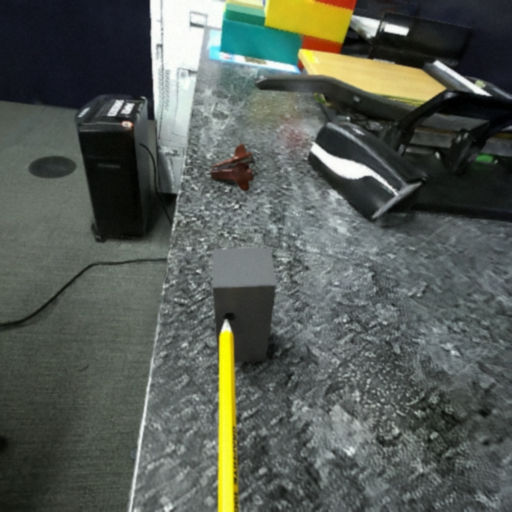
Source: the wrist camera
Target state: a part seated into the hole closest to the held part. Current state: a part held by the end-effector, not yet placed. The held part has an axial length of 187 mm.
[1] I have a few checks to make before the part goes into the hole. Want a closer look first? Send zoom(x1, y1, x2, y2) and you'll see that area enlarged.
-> zoom(180, 280, 280, 380)
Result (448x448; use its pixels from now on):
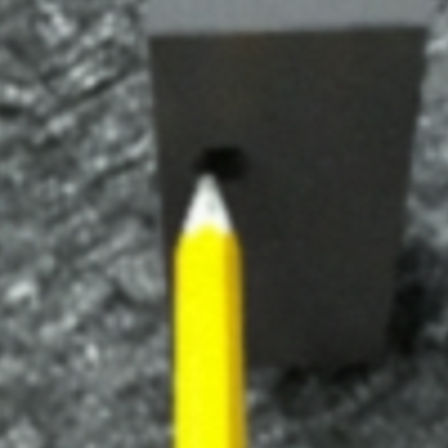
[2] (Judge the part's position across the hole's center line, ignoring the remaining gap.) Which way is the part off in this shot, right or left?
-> It's off to the left.
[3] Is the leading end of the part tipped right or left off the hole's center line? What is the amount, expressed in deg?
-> right, 0.5°
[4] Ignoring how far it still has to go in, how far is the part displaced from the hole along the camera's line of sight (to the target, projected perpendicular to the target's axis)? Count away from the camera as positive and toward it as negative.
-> -4.3 mm
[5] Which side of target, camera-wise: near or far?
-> Near.
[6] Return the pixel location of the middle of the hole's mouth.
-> (222, 164)
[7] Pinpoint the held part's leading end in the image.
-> (207, 177)
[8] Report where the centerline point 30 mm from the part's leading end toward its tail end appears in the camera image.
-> (209, 384)
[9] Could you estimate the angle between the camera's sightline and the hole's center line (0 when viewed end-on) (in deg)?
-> 55.6°
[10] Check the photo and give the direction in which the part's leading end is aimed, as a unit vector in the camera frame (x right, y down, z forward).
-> [-0.08, -0.64, 0.76]
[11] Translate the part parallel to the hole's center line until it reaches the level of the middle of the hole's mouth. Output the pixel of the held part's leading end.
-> (206, 147)
